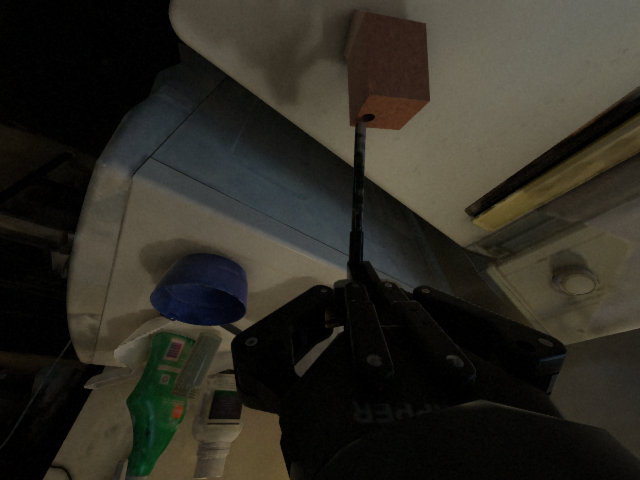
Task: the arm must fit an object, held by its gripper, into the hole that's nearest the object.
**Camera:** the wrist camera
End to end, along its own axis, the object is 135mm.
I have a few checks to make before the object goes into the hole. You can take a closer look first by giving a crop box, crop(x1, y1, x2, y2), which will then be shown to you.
crop(310, 100, 410, 200)
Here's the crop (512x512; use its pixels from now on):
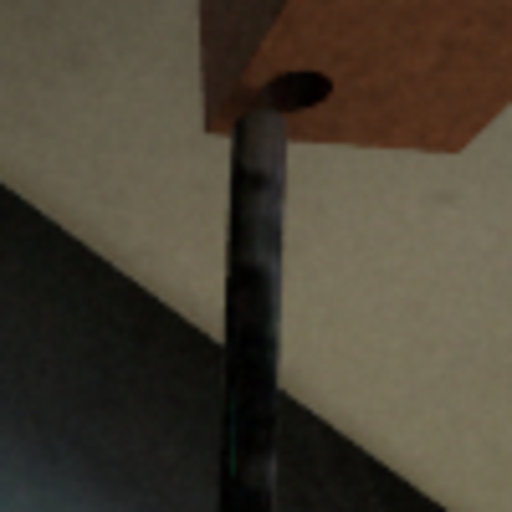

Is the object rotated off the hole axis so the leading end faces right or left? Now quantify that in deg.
Right, 4.1°

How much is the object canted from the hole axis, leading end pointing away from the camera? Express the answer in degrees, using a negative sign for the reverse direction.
2.7

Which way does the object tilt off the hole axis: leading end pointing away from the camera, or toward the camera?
Away

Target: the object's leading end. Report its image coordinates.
(260, 119)

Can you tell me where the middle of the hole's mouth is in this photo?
(295, 91)

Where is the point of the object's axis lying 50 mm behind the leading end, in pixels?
(249, 445)

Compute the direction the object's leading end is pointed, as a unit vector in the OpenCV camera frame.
[0.04, -1.00, 0.06]

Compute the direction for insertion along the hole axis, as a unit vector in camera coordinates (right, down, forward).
[-0.04, -1.00, 0.03]

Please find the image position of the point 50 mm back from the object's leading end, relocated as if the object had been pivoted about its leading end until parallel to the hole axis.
(274, 448)

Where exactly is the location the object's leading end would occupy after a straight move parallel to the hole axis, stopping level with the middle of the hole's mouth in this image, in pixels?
(259, 96)
